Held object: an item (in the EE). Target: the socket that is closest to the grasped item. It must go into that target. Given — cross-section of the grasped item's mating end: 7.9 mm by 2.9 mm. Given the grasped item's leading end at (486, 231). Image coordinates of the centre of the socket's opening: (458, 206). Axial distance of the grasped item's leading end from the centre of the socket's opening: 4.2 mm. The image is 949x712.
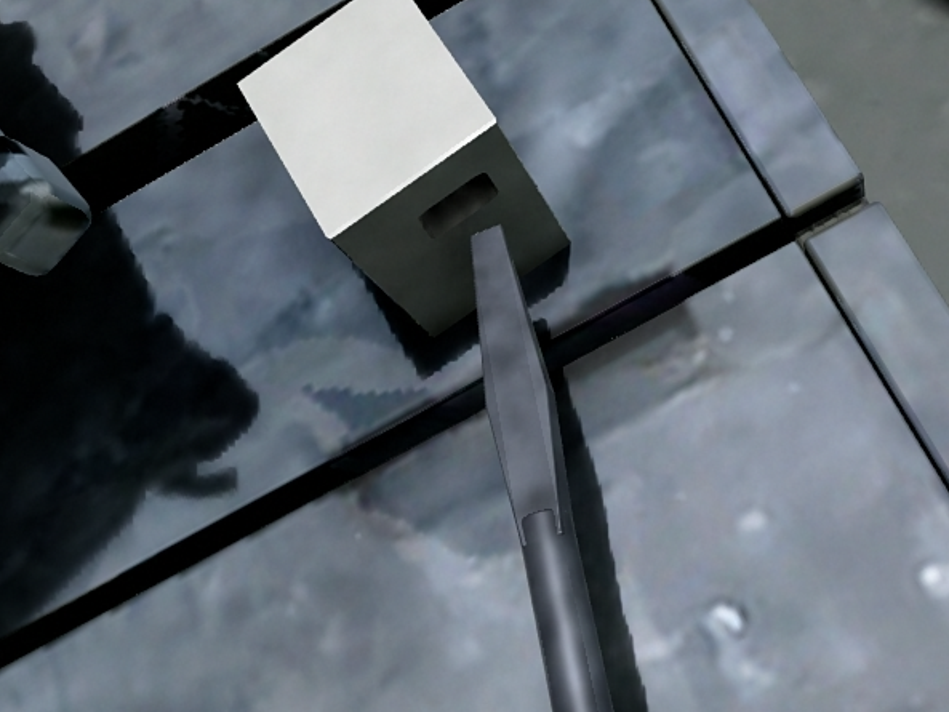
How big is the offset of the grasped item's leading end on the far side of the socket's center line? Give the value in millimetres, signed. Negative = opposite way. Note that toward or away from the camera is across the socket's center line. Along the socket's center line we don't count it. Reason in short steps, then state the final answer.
Leading end at (486, 231), socket at (458, 206)
Gap along the axis ≈ 4.2 mm
Pushed straight in, it lands at (472, 211)
Its miss has a component of 12.2 px to the far side
Scale that way ≈ 3.97 px/mm
Offset = 12.2 / 3.97 = 3.1 mm
So: 3.1
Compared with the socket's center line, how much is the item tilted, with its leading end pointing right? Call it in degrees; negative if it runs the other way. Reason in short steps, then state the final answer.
Leading end at (486, 231)
50 mm back along its center line: (547, 533)
If it were straight, that would be at (665, 503)
The difference has a component of 113.6 px left
At about 7.83 px/mm, that's 113.6 / 7.83 = 14.5 mm
Its tail end leans asin(14.5 / 50) = 17° that way, so its leading end points right
So: 17
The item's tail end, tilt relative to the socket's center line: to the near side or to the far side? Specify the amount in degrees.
near side, 9°
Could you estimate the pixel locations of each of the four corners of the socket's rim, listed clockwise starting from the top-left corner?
(414, 218), (484, 169), (500, 193), (433, 241)
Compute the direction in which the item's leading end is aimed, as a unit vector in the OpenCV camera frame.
[-0.19, -0.84, 0.50]
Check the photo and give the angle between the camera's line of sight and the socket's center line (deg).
55°
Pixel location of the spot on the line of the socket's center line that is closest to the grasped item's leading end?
(471, 226)
